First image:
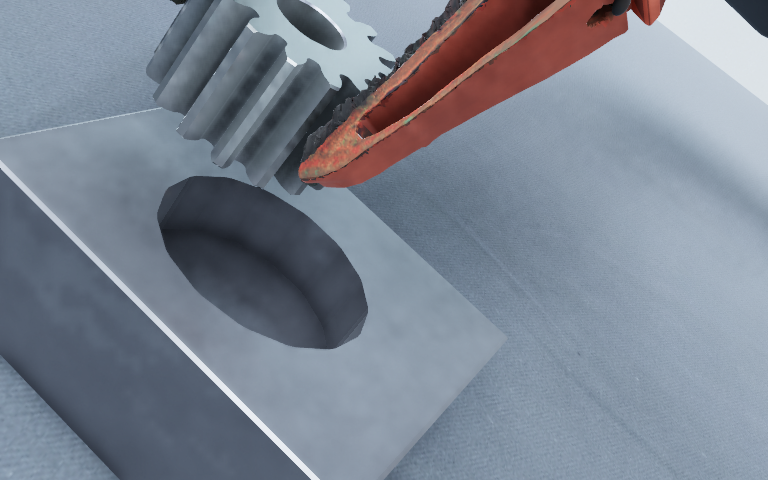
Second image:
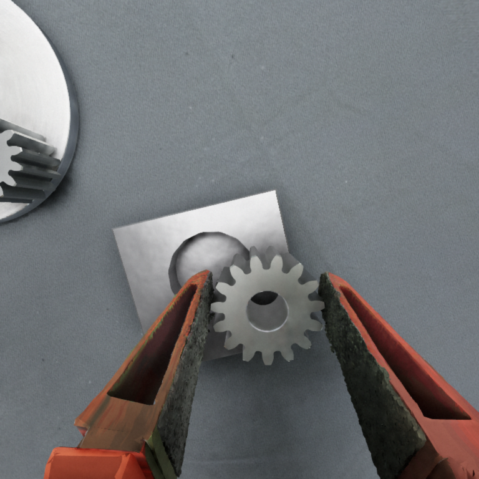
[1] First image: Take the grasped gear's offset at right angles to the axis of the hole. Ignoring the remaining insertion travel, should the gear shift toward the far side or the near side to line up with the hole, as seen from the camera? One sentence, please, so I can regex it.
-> It should shift toward the near side.

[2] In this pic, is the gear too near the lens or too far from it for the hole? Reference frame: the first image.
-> Too far

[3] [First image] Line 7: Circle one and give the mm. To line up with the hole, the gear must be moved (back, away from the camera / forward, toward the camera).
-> Forward, toward the camera, 16 mm

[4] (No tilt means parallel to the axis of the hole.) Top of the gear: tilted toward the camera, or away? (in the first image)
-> Toward

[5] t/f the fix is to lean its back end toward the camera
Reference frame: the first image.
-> false

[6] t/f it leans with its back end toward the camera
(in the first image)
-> true

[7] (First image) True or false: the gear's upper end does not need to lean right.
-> true

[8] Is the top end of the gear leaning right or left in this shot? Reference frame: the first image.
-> Right.

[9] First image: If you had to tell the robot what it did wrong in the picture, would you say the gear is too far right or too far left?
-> I'd say it's too far left.
